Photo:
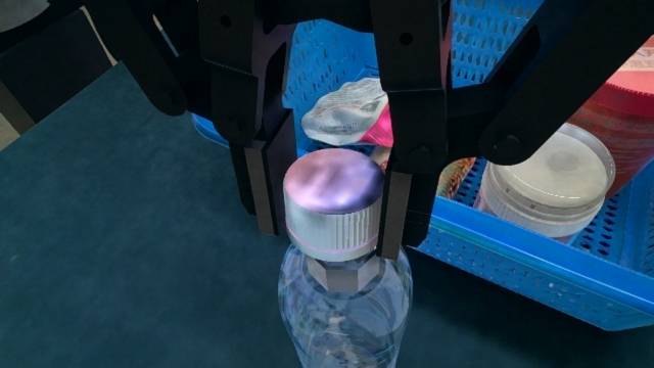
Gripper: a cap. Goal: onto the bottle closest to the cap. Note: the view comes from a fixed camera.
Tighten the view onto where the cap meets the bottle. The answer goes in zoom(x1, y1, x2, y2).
zoom(270, 150, 410, 290)
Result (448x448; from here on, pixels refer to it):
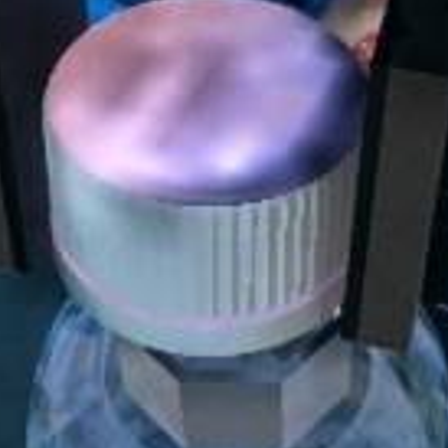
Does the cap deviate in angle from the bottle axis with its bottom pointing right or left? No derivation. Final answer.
Left
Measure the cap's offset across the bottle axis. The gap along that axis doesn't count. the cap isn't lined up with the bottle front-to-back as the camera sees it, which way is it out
back, away from the camera
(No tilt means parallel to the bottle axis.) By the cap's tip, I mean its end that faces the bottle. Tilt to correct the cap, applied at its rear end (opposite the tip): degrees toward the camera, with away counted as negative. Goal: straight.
10°
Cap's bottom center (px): (209, 234)
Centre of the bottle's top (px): (232, 273)
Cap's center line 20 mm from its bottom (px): (208, 88)
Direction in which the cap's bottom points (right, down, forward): [0.01, 0.75, 0.66]
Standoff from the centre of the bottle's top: 0.0037 m
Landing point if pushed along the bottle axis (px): (210, 253)
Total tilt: 10°
